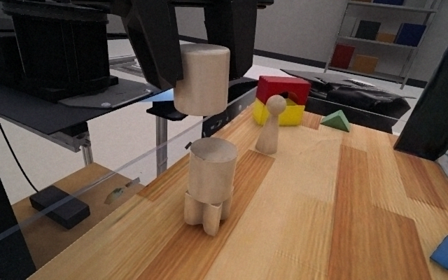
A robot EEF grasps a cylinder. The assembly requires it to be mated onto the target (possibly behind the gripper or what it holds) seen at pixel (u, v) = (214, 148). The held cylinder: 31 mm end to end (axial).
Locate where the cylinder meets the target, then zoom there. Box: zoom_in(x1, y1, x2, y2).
zoom_in(100, 20, 260, 180)
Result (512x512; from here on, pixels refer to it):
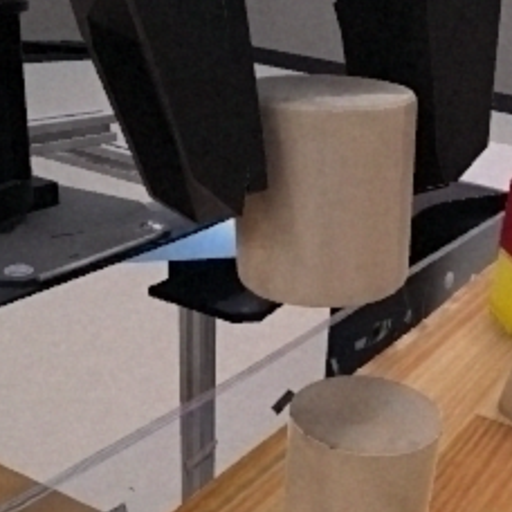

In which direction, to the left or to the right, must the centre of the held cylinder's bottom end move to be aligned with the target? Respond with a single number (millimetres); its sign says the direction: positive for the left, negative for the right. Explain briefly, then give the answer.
Bottom at (323, 276), target at (366, 411)
Gap along the axis ≈ 24.7 mm
Pushed straight on, it lands at (313, 400)
Its miss has a component of 53.9 px to the left
Scale that way ≈ 5.4 px/mm
Offset = 53.9 / 5.4 = 10.0 mm
Answer: -10.0

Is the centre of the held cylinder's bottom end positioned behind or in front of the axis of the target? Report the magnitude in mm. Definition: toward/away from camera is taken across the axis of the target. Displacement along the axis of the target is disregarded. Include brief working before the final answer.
Bottom at (323, 276), target at (366, 411)
Gap along the axis ≈ 24.7 mm
Pushed straight on, it lands at (313, 400)
Its miss has a component of 6.3 px away from the viewer
Scale that way ≈ 2.72 px/mm
Offset = 6.3 / 2.72 = 2.3 mm
Answer: Behind, 2.3 mm

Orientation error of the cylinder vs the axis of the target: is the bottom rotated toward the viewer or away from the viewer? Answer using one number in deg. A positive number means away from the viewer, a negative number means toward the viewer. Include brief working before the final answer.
If it were straight, the cylinder would be seen about 69° from end-on
It's seen about 68° from end-on
Its tail end leans 69 - 68 = 1° toward the viewer, so its bottom points away from the viewer
Answer: 1

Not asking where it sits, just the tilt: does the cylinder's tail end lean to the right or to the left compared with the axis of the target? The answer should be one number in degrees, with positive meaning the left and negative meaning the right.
4

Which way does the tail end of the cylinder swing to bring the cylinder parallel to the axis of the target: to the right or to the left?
Right

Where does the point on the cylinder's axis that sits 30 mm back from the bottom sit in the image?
(322, 91)

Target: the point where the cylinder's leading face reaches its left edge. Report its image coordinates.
(239, 273)

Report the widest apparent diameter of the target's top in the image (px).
155 px

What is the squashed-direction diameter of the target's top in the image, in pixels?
78 px

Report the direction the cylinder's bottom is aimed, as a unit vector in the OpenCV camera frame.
[-0.04, 0.87, 0.49]
